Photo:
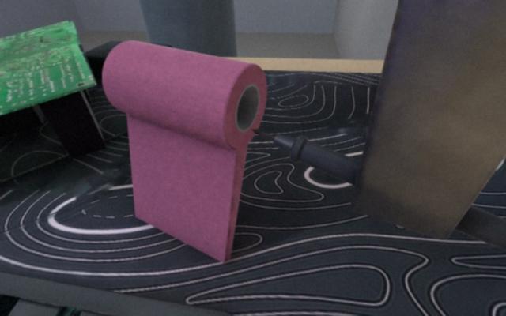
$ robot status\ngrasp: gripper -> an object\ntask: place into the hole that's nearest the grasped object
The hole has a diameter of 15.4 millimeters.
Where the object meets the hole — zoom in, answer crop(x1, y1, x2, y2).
crop(200, 40, 350, 190)
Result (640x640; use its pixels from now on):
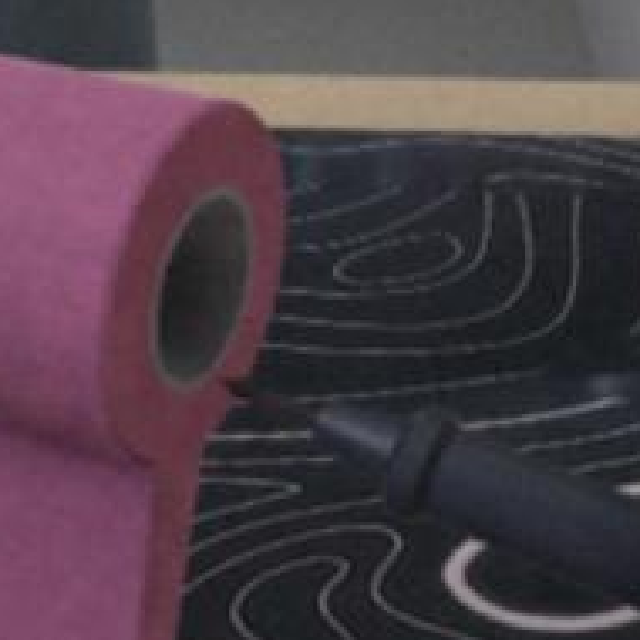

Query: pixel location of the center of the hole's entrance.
(205, 291)

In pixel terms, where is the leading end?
(219, 379)

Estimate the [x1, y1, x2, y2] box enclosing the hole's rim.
[157, 197, 249, 381]

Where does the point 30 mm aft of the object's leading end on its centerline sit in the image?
(548, 516)

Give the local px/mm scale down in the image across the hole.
12.3

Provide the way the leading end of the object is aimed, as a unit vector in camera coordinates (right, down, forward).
[-0.87, -0.39, 0.30]

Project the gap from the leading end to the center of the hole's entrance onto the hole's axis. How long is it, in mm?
1.3 mm

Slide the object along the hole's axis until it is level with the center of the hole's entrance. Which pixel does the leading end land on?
(206, 375)

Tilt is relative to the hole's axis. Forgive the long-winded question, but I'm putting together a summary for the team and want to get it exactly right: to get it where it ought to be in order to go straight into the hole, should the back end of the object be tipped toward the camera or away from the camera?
Toward

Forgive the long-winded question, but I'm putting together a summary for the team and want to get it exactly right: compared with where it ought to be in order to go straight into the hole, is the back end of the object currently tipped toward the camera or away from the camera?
Away

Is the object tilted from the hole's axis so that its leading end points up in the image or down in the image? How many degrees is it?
Up, 5.9 degrees

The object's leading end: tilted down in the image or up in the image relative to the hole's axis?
Up

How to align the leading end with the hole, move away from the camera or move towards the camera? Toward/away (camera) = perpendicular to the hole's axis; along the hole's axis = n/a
Towards

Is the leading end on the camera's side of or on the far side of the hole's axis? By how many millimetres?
Far side, 4.6 mm

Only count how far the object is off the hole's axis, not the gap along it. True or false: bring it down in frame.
False

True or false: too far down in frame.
True
